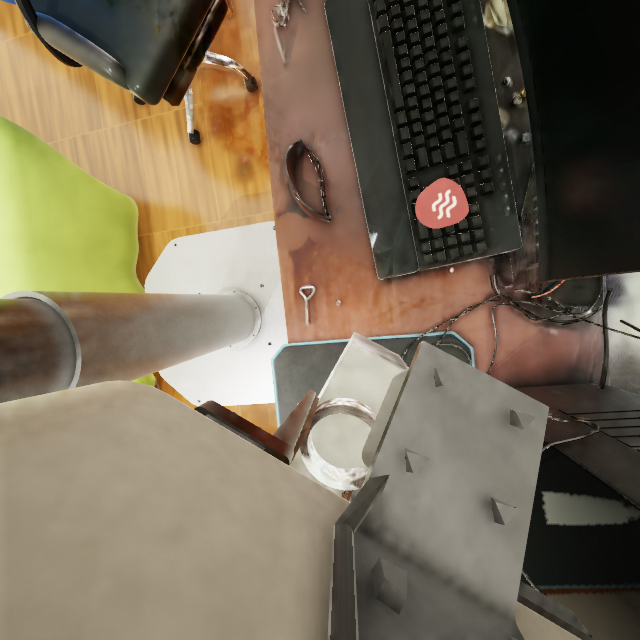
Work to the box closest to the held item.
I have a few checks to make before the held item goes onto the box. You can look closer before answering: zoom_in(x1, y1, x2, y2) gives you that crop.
zoom_in(190, 250, 520, 580)
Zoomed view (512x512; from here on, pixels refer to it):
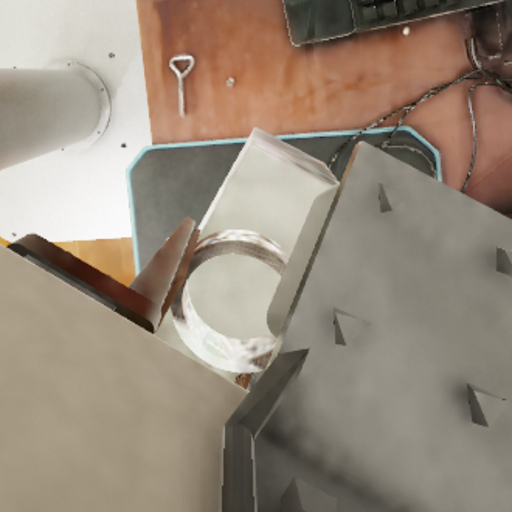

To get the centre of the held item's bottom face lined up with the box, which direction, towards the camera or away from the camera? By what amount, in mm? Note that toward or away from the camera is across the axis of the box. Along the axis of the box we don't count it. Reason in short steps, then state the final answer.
Leading end at (239, 290), box at (243, 268)
Gap along the axis ≈ 31.3 mm
Pushed straight on, it lands at (244, 254)
Its miss has a component of 14.4 px towards the camera
Scale that way ≈ 2.28 px/mm
Offset = 14.4 / 2.28 = 6.3 mm
Answer: away, 6.3 mm

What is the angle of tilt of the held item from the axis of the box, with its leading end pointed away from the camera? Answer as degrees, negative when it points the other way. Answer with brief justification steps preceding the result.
Leading end at (239, 290)
10 mm back along its center line: (236, 305)
If it were straight, that would be at (236, 305)
The difference has a component of 0.5 px away from the camera
At about 2.89 px/mm, that's 0.5 / 2.89 = 0.2 mm
Its back end leans asin(0.2 / 10) = 1° that way, so its leading end points towards the camera
Answer: -1
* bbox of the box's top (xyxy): [144, 141, 352, 389]
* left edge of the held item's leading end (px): (177, 277)
